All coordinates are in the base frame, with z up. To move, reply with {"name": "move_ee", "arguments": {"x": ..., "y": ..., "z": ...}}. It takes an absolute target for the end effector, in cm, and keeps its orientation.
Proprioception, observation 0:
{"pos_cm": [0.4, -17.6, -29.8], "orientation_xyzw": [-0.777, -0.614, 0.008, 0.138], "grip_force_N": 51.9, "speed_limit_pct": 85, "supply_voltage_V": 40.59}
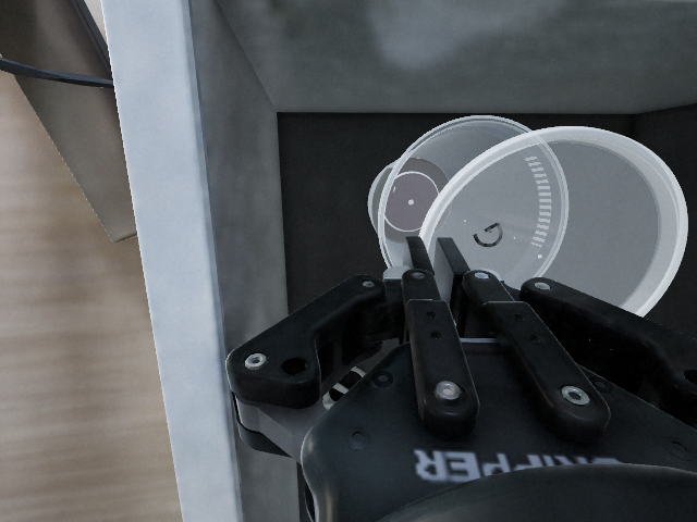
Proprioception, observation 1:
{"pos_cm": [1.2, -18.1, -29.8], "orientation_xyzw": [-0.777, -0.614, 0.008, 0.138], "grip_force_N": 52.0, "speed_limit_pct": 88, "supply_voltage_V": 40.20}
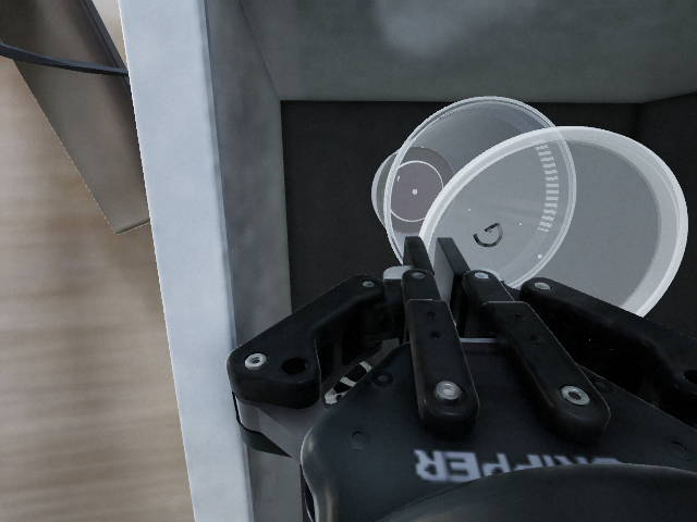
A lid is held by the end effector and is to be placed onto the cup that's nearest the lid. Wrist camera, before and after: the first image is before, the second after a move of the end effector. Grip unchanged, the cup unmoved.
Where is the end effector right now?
[1.2, -18.1, -29.8]

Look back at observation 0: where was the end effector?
[0.4, -17.6, -29.8]

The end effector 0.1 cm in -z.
{"name": "move_ee", "arguments": {"x": 1.2, "y": -18.1, "z": -29.9}}
